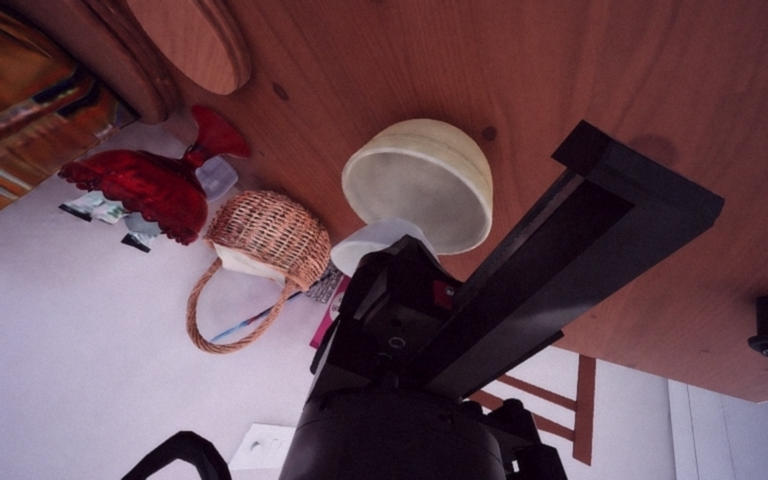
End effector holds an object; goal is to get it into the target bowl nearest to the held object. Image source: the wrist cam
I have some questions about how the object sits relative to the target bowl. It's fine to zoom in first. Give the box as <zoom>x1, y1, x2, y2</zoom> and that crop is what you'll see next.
<zoom>240, 70, 530, 360</zoom>
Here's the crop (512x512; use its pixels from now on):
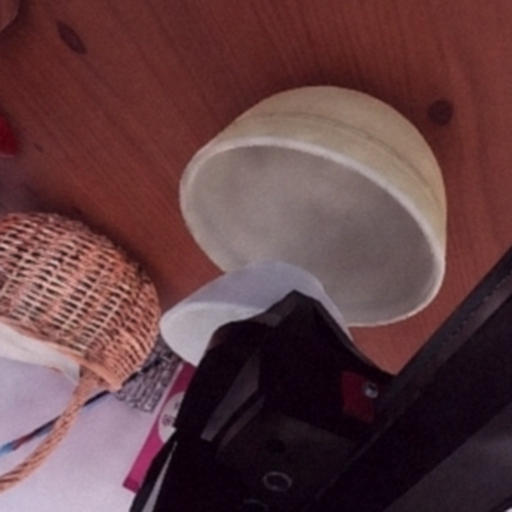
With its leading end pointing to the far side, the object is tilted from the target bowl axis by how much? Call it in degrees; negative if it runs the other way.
+3.0
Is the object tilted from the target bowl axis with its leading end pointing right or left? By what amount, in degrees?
Left, 7.6°
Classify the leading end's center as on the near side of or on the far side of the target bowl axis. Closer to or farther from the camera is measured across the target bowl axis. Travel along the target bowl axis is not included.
Far side
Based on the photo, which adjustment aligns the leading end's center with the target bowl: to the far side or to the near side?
Near side
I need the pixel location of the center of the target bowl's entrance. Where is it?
(299,252)
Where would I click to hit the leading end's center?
(281,286)
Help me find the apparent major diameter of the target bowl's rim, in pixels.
264 px
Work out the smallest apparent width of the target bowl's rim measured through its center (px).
151 px
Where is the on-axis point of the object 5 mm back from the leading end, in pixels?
(278,295)
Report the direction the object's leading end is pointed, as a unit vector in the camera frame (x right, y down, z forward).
[0.28, -0.84, 0.47]
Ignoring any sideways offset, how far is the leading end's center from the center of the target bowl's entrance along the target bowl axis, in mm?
9.1 mm
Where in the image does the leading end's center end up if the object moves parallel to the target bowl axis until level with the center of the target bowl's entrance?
(288,271)
